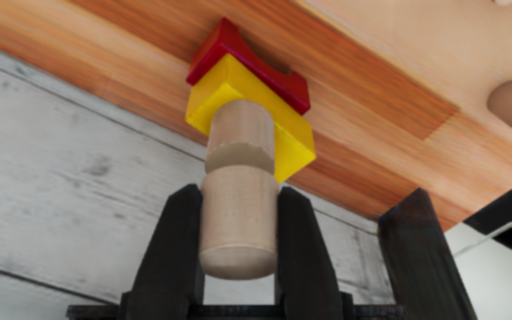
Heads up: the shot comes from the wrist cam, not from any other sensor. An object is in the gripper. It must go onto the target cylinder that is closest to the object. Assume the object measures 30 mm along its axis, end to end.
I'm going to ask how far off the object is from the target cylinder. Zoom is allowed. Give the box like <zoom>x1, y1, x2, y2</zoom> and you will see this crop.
<zoom>130, 80, 360, 310</zoom>
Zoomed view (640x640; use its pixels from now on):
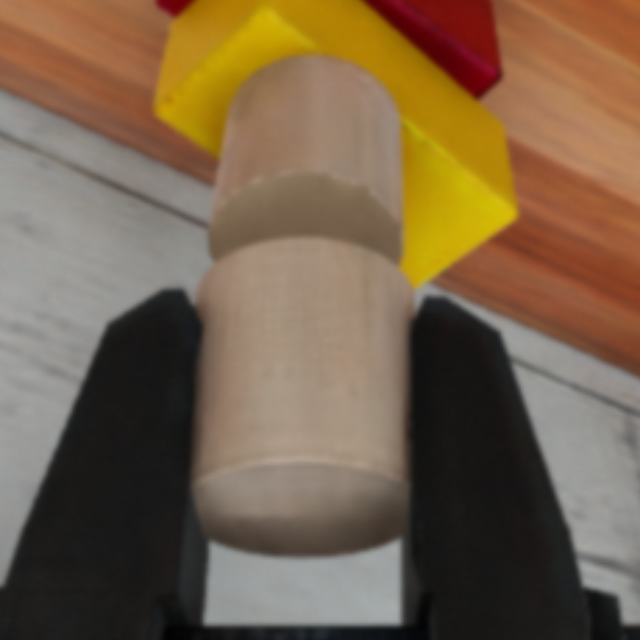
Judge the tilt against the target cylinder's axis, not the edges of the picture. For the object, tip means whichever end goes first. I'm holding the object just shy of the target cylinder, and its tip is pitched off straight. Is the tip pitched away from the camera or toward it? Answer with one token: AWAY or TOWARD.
TOWARD
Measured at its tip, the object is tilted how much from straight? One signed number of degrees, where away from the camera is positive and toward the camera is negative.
-11°
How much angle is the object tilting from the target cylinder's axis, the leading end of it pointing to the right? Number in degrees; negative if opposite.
-2
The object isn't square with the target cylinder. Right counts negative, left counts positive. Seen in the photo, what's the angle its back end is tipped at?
-2°
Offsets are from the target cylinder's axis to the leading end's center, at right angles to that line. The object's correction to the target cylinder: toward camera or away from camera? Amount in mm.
Away from camera, 3 mm.
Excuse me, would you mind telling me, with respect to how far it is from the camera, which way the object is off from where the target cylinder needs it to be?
Too near the camera
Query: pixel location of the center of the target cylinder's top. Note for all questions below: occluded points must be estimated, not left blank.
(305, 248)
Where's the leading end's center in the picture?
(305, 299)
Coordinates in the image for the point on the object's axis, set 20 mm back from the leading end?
(303, 436)
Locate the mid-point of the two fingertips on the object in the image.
(306, 344)
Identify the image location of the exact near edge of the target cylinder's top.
(310, 171)
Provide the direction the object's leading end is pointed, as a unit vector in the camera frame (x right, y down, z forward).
[-0.01, -0.80, 0.61]
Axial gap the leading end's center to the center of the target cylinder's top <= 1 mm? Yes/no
no
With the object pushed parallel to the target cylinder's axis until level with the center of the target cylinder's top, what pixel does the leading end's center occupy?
(309, 233)
